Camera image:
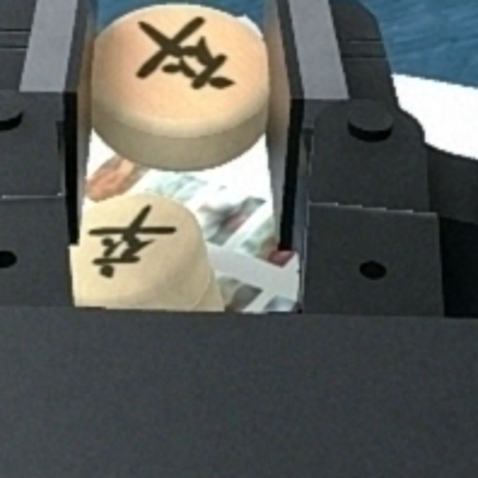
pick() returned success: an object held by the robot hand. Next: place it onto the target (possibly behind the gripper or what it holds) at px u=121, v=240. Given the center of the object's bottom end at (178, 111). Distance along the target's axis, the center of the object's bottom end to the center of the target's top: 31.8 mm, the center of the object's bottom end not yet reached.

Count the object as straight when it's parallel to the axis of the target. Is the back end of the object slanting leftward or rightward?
It slants rightward.

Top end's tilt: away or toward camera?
toward

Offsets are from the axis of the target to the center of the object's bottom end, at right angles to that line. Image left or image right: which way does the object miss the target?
Image right

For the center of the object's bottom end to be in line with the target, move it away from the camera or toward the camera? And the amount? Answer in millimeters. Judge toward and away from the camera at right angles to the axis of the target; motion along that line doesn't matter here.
Away, 15.7 mm

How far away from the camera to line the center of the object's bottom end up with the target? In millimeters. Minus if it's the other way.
15.7
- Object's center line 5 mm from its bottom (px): (179, 85)
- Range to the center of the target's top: 23.0 cm
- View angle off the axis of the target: 51°
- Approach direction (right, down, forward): [0.24, 0.81, 0.54]
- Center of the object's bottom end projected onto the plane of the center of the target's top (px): (225, 278)
